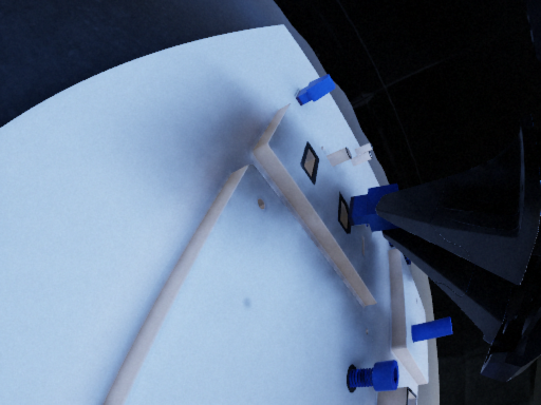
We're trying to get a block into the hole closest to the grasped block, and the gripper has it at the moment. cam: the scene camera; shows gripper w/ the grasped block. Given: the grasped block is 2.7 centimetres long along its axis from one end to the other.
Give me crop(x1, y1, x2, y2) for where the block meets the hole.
crop(290, 150, 400, 260)
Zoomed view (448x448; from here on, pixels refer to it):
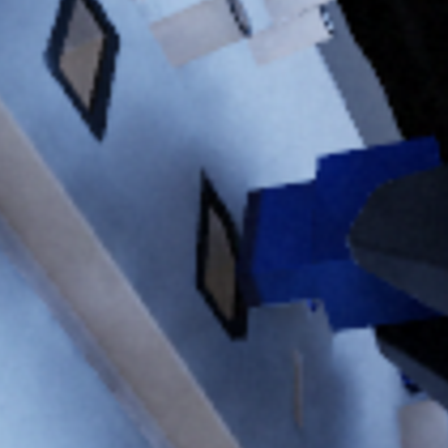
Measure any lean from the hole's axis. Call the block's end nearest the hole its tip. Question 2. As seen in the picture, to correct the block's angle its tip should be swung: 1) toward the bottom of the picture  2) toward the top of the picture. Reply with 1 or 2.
1
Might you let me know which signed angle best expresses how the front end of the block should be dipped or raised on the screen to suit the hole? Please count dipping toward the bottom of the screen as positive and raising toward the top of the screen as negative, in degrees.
+9.6°
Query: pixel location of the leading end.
[250, 253]
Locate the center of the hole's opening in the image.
[224, 263]
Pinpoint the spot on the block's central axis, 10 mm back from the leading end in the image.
[322, 242]
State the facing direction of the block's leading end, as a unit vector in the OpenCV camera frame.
[-0.83, 0.16, 0.53]
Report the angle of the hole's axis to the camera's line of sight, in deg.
72.6
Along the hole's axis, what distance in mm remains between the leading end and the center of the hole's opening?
4 mm
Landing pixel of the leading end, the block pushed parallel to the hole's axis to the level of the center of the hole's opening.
[223, 262]
